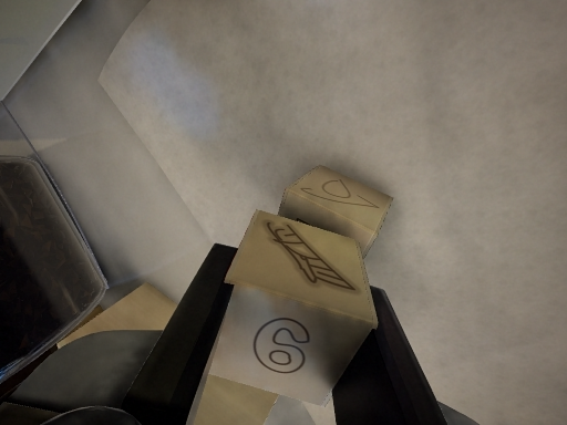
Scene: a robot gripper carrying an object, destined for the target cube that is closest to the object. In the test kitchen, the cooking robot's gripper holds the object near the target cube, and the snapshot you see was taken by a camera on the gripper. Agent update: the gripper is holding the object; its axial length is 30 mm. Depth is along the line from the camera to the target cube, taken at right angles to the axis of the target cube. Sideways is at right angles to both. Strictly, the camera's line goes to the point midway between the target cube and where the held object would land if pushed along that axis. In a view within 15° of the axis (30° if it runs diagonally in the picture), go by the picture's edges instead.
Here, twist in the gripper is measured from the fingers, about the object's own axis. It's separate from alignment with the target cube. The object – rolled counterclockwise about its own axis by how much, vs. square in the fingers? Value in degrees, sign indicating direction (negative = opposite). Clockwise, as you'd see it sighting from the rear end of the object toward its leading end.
1
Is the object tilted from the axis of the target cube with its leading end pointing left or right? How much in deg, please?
Left, 19°
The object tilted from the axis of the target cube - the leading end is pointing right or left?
Left
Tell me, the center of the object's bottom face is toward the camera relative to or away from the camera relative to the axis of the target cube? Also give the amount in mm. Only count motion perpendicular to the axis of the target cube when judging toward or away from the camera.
Away, 3.7 mm
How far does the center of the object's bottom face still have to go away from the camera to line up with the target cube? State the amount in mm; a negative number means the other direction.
-3.7
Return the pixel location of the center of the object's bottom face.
[292, 264]
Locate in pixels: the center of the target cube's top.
[313, 247]
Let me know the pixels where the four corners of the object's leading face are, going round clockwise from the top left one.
[256, 207], [358, 239], [322, 311], [235, 285]
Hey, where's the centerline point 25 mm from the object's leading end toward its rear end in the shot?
[282, 333]
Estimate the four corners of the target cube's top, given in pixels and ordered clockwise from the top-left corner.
[285, 187], [378, 234], [338, 303], [263, 258]
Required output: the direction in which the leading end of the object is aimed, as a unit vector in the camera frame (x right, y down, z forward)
[0.11, -0.45, 0.89]
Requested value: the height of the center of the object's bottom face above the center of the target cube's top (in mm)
7.8 mm
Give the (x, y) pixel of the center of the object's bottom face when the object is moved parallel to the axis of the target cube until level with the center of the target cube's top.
[302, 251]
